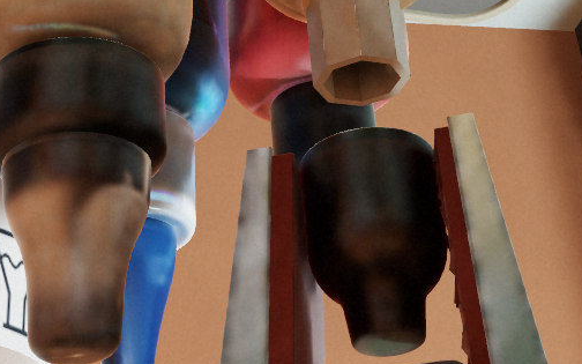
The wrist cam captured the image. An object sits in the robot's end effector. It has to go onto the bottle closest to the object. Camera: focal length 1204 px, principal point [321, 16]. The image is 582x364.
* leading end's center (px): [367, 161]
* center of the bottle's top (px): [361, 81]
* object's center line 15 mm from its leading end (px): [378, 258]
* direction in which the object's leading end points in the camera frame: [-0.08, -0.80, 0.60]
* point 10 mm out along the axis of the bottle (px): [369, 138]
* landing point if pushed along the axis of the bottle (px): [355, 65]
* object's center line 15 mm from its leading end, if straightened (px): [379, 260]

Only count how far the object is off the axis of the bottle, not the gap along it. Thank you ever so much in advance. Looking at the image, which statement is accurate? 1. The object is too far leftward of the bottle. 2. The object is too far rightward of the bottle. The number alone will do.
1

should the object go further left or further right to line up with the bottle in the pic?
further right

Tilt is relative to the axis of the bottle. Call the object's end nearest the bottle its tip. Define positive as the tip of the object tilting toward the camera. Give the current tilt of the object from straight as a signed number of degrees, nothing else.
-3

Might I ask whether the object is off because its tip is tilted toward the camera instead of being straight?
No

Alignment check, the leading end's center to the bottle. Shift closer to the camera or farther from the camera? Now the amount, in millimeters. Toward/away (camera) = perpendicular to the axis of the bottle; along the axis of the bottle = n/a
4.9 mm farther

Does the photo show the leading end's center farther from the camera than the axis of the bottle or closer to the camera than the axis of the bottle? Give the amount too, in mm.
4.9 mm closer
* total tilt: 3°
